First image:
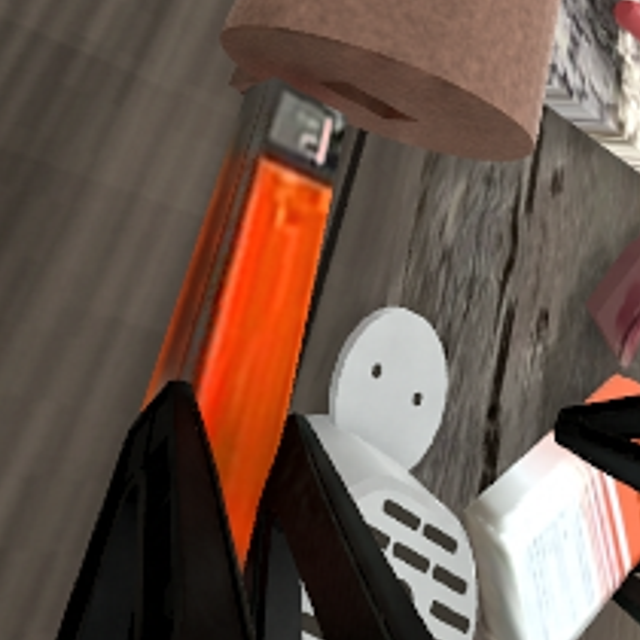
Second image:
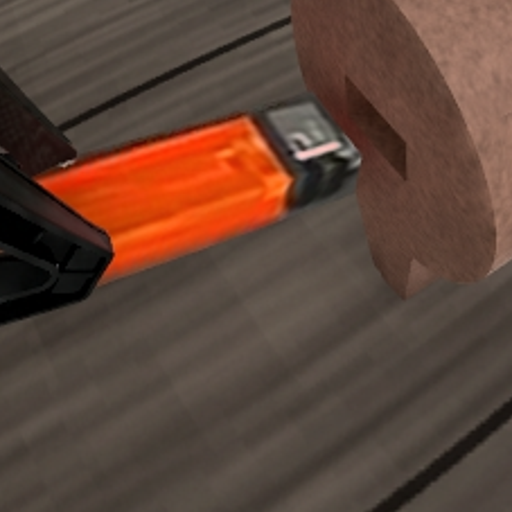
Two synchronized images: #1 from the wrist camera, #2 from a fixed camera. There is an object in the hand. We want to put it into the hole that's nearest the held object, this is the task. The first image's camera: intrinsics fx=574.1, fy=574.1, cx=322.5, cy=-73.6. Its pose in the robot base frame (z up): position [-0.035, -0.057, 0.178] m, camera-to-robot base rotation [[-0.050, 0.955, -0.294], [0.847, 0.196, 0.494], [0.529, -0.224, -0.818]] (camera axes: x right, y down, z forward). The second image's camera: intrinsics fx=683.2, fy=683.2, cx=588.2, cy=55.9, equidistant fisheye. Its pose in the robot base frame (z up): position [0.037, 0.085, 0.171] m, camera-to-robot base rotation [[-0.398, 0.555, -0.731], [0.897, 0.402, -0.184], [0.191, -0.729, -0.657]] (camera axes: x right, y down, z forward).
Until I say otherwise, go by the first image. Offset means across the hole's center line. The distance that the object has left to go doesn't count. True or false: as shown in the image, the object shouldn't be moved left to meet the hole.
True
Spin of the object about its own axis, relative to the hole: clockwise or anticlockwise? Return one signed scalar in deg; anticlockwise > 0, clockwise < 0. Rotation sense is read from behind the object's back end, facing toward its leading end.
-1
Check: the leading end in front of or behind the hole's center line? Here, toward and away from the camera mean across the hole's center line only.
Behind
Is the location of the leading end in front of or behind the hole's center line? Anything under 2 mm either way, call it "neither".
Behind
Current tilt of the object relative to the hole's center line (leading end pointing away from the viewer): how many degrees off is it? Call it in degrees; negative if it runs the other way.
12
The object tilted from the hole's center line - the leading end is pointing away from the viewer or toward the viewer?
Away
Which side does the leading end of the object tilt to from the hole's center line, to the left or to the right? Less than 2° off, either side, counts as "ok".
Left
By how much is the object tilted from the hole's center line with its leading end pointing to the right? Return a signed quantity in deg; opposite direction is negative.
-6
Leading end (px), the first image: (297, 101)
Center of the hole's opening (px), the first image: (366, 101)
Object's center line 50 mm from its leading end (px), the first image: (230, 352)
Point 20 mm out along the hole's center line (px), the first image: (338, 188)
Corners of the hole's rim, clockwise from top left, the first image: (314, 81), (344, 80), (419, 121), (385, 119)
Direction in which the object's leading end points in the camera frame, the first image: [0.22, -0.75, 0.63]
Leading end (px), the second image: (332, 141)
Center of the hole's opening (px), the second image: (374, 127)
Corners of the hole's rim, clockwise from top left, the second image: (344, 73), (406, 143), (407, 183), (348, 114)
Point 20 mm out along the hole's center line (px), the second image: (291, 171)
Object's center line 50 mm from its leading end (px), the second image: (122, 208)
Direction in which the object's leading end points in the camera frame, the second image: [0.63, -0.20, 0.75]
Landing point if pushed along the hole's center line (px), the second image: (351, 132)
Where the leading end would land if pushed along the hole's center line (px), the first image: (304, 82)
